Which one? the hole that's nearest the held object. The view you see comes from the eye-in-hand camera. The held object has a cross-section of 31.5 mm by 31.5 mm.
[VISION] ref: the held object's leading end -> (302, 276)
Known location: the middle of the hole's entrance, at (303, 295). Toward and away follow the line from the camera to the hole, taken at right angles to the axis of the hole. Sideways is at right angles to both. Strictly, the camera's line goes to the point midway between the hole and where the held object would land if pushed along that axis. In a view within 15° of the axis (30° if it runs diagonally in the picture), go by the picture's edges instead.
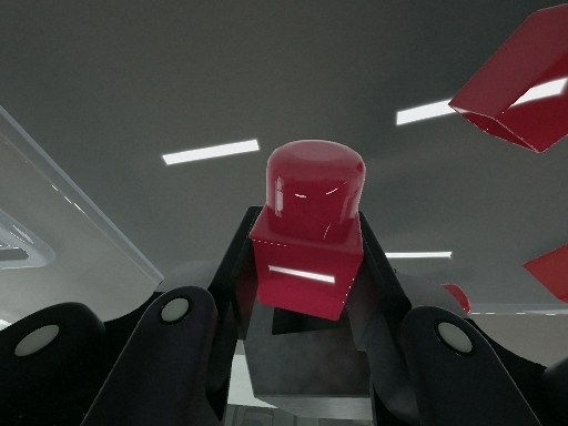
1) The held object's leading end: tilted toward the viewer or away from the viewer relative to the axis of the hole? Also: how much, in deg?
away, 13°
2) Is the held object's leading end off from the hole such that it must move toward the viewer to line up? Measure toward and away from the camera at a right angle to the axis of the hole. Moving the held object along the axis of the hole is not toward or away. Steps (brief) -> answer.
Leading end at (302, 276), hole at (303, 295)
Gap along the axis ≈ 22.3 mm
Pushed straight in, it lands at (318, 300)
Its miss has a component of 12.6 px toward the viewer
Scale that way ≈ 1.76 px/mm
Offset = 12.6 / 1.76 = 7.2 mm
So: no
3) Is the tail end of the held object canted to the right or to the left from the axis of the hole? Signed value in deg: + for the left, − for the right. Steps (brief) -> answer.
Leading end at (302, 276)
50 mm back along its center line: (313, 174)
If it were straight, that would be at (243, 184)
The difference has a component of 59.4 px to the right
At about 3.35 px/mm, that's 59.4 / 3.35 = 17.7 mm
Its tail end leans asin(17.7 / 50) = 21° that way, so its leading end points to the left
So: -21
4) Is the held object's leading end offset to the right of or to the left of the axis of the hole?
right
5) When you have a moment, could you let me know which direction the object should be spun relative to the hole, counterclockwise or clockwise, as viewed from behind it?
Counterclockwise
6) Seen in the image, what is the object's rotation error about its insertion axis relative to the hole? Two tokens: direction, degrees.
clockwise 9
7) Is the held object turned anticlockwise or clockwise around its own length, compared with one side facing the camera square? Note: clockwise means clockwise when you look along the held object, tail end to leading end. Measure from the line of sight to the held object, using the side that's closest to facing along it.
clockwise
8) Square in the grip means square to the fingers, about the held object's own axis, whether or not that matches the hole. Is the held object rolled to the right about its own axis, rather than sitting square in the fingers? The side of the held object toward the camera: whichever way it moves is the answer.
no
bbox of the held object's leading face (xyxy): [257, 244, 338, 321]
